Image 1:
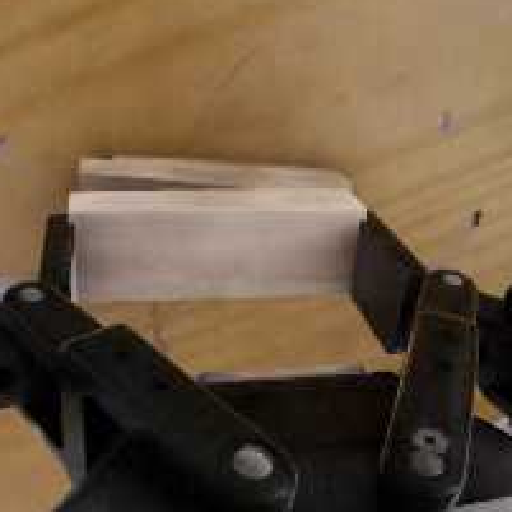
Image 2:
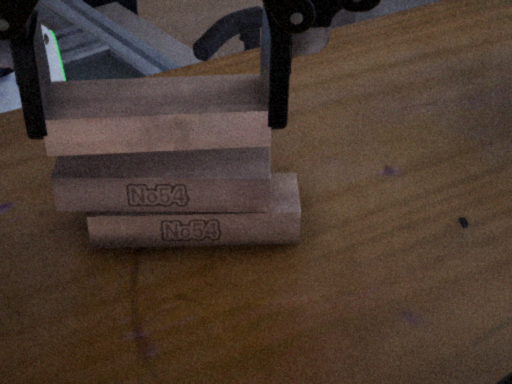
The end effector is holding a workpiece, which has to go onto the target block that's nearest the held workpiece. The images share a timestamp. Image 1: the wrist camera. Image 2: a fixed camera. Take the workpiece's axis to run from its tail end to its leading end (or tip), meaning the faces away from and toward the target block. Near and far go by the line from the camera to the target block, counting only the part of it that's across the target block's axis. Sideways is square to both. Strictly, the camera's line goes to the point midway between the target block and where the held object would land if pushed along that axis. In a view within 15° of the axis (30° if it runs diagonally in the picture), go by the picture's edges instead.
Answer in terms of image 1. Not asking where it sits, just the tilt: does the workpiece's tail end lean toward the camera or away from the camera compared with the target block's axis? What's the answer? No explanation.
Away

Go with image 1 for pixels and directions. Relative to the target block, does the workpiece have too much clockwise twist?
No.

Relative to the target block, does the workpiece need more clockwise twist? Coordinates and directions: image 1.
Yes.

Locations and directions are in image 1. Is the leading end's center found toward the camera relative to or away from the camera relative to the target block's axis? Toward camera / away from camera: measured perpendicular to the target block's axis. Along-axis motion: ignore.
Toward
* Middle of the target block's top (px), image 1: (207, 224)
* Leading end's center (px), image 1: (211, 232)
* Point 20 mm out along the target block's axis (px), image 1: (220, 254)
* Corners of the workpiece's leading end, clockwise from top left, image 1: (69, 192), (347, 189), (335, 269), (72, 276)
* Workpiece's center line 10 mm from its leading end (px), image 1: (218, 248)
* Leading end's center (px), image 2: (159, 131)
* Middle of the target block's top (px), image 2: (163, 158)
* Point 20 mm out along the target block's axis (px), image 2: (159, 109)
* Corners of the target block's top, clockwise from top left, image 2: (63, 138), (271, 139), (271, 179), (48, 178)
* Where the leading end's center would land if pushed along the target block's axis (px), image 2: (161, 155)
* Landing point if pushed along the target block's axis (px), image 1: (205, 218)
